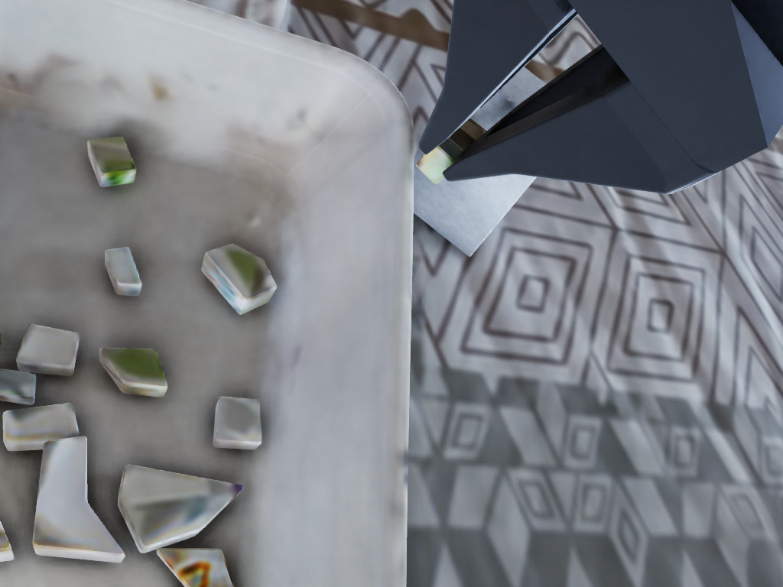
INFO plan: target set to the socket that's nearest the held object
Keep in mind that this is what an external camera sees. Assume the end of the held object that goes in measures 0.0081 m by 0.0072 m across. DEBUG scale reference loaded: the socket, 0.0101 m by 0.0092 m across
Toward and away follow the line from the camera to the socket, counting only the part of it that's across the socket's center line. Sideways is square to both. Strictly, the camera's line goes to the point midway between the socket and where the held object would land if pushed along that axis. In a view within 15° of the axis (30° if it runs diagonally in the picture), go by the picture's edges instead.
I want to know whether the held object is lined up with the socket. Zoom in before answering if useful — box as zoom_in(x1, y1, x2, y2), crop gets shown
zoom_in(390, 70, 510, 190)
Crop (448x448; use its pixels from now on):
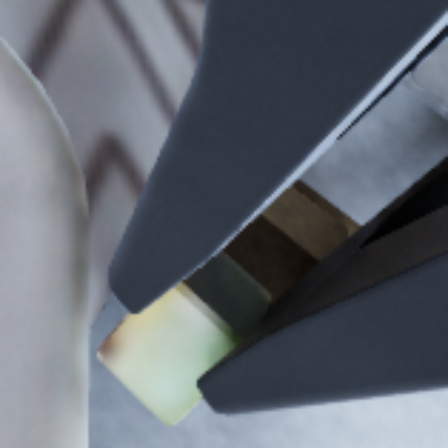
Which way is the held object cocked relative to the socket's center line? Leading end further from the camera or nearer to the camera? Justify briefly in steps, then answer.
Leading end at (205, 307)
10 mm back along its center line: (178, 343)
If it were straight, that would be at (137, 377)
The difference has a component of 44.1 px nearer to the camera
At about 10.95 px/mm, that's 44.1 / 10.95 = 4.0 mm
Its rear end leans asin(4.0 / 10) = 24° that way, so its leading end points further from the camera
Answer: Further
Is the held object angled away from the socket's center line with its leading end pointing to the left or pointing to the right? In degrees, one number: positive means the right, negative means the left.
-2
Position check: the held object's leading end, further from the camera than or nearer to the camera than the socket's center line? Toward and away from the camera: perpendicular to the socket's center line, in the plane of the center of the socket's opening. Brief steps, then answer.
Leading end at (205, 307), socket at (272, 239)
Gap along the axis ≈ 13.8 mm
Pushed straight in, it lands at (292, 217)
Its miss has a component of 30.1 px nearer to the camera
Scale that way ≈ 10.74 px/mm
Offset = 30.1 / 10.74 = 2.8 mm
Answer: Nearer
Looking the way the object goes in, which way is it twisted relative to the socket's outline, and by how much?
Clockwise, 8°
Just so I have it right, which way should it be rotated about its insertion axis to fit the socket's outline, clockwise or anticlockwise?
Anticlockwise
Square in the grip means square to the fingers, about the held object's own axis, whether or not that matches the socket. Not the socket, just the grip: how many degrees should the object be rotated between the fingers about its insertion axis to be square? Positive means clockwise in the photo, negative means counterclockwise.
7°
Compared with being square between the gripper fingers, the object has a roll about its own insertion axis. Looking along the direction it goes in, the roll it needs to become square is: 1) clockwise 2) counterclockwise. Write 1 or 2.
1
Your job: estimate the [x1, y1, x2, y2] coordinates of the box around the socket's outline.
[196, 154, 351, 321]
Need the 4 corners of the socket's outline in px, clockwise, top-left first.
(253, 154), (351, 231), (290, 321), (196, 247)
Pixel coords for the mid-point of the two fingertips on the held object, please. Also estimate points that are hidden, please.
(210, 303)
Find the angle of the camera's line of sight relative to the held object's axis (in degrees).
18
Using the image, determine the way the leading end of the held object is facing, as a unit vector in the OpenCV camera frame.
[0.25, -0.42, 0.87]
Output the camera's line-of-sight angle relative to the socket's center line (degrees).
39
